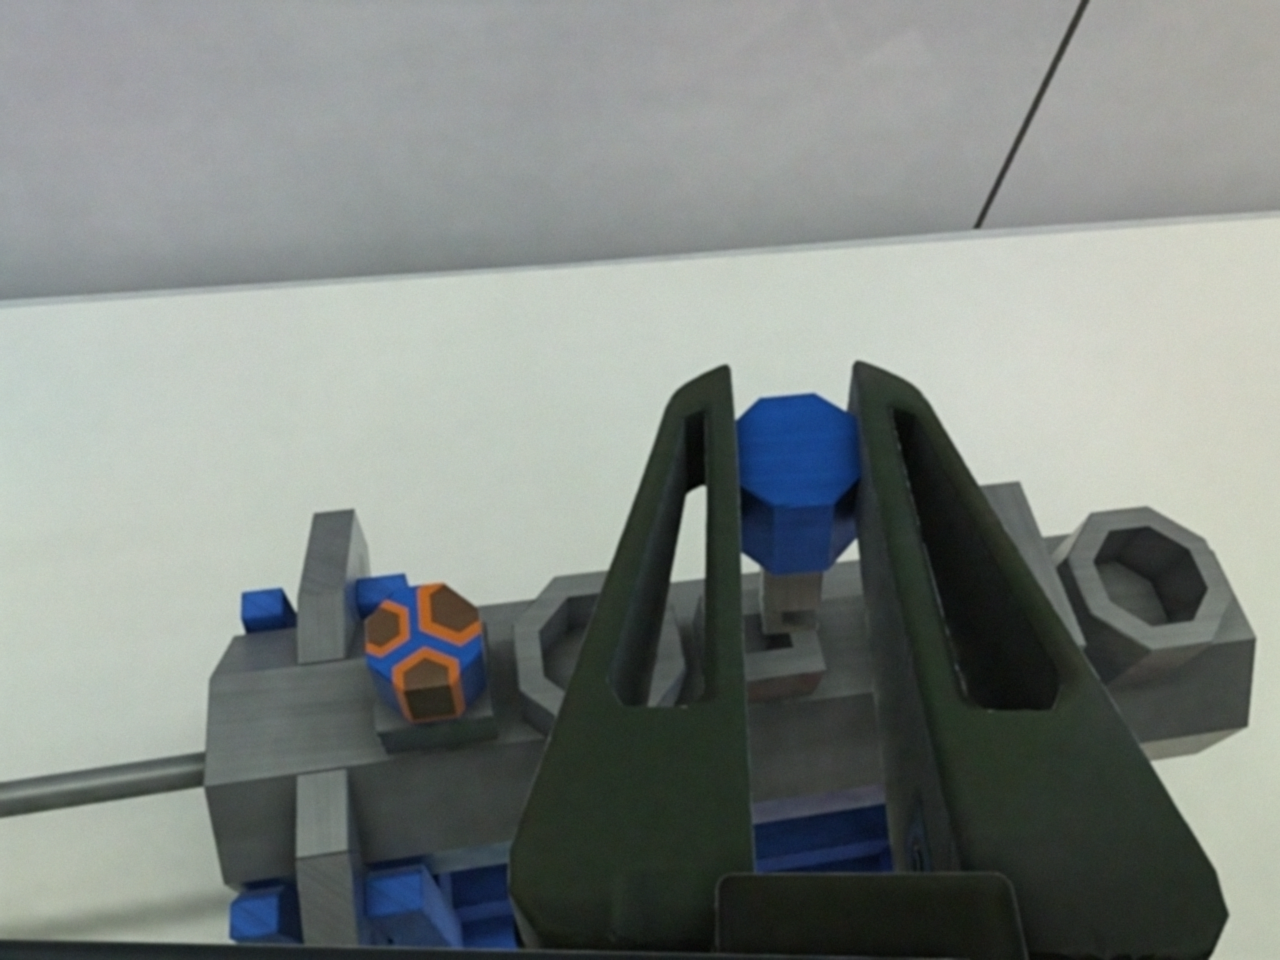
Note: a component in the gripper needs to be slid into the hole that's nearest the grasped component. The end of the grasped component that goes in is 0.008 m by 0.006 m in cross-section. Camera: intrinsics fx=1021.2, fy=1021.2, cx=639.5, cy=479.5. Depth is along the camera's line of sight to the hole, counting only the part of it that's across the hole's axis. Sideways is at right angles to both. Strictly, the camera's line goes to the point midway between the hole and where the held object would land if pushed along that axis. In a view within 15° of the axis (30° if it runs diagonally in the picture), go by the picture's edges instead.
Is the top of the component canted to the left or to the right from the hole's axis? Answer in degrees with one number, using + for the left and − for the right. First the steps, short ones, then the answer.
Leading end at x=788, y=615
30 mm back along its center line: x=792, y=504
If it were straight, that would be at x=834, y=518
The difference has a component of 43.5 px to the left
At about 8.17 px/mm, that's 43.5 / 8.17 = 5.3 mm
Its top leans asin(5.3 / 30) = 10° that way, so its leading end points to the right
Answer: 10
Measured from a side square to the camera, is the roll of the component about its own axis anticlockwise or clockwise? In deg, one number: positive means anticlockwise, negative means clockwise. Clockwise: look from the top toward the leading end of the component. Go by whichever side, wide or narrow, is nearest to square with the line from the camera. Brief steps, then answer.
Across its leading end, its midline runs from x=761, y=617 to x=815, y=612
Square to the camera, that would run from x=761, y=613 to x=815, y=616
So it's rolled about 9° anticlockwise
Answer: 9
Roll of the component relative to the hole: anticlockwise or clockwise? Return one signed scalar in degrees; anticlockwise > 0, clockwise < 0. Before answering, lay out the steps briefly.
Across its leading end, its midline runs from x=761, y=617 to x=815, y=612
Matched to the hole, that would run from x=762, y=620 to x=814, y=610
So it's rolled about 7° clockwise
Answer: -7
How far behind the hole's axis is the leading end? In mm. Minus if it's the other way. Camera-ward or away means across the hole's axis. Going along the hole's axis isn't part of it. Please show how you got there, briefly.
Leading end at x=788, y=615, hole at x=762, y=631
Gap along the axis ≈ 14.3 mm
Pushed straight in, it lands at x=771, y=650
Its miss has a component of 13.0 px toward the viewer
Scale that way ≈ 5.67 px/mm
Offset = 13.0 / 5.67 = 2.3 mm
Answer: -2.3
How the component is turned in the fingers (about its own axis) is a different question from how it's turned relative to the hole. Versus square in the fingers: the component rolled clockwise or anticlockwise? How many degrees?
Anticlockwise, 4°
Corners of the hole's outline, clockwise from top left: x=732, y=616, x=784, y=609, x=793, y=647, x=740, y=655
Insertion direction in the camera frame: [-0.06, 0.51, 0.86]
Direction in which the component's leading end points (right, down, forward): [0.10, 0.57, 0.82]
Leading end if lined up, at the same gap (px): x=778, y=595
